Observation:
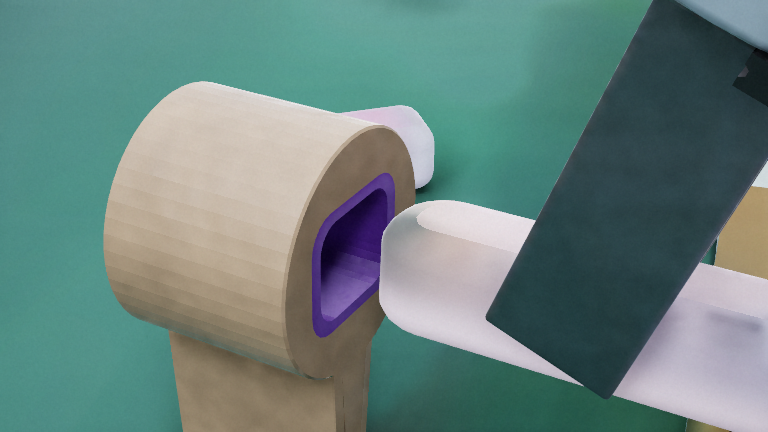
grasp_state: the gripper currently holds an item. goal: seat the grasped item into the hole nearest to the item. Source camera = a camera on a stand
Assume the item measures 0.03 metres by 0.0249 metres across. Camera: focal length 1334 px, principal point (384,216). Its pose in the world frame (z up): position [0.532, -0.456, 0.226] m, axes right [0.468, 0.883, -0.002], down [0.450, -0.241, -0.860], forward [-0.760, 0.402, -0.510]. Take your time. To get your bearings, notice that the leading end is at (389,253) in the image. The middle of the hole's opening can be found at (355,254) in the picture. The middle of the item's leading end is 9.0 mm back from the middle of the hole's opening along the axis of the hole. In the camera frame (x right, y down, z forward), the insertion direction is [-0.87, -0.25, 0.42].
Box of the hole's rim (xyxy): [320, 188, 387, 320]
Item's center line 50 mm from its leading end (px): (596,311)
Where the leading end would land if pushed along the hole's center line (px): (355,243)
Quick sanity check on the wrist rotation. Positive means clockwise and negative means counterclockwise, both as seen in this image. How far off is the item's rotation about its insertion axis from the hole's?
4°
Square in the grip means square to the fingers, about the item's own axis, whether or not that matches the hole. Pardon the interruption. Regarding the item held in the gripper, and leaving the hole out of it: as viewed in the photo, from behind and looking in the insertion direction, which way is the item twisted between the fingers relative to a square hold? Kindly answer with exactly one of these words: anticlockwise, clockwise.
clockwise
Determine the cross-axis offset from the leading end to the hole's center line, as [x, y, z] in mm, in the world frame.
[0.2, -0.3, -2.7]
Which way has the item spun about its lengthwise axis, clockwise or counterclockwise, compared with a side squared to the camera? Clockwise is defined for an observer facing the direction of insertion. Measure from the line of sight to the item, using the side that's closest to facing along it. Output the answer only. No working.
Counterclockwise
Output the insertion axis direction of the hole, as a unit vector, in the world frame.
[-0.84, -0.55, 0.00]
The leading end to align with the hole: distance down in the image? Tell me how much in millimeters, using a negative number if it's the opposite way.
2
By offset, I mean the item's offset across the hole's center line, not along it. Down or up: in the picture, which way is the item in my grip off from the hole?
up
